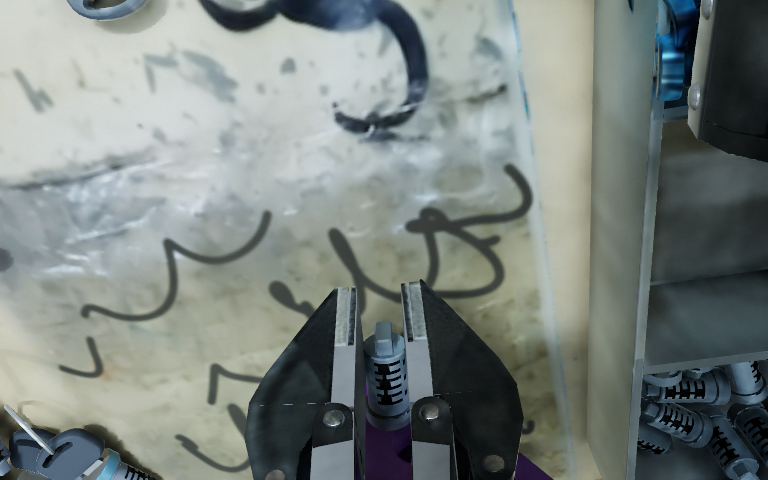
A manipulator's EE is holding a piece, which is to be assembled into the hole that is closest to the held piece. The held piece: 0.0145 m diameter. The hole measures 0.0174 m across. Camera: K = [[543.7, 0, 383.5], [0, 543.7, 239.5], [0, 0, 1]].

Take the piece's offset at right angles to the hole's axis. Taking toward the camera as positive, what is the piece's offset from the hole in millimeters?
4.8 mm

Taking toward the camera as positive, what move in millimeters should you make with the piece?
-4.8 mm

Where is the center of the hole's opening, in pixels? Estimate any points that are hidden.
(419,441)

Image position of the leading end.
(390,412)

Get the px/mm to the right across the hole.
3.1

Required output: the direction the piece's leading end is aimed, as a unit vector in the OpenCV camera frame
[0.07, 0.88, 0.48]

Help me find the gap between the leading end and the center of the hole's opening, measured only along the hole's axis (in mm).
19.0 mm

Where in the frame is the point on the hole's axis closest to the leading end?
(415,398)

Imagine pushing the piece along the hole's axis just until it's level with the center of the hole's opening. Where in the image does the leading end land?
(395,456)
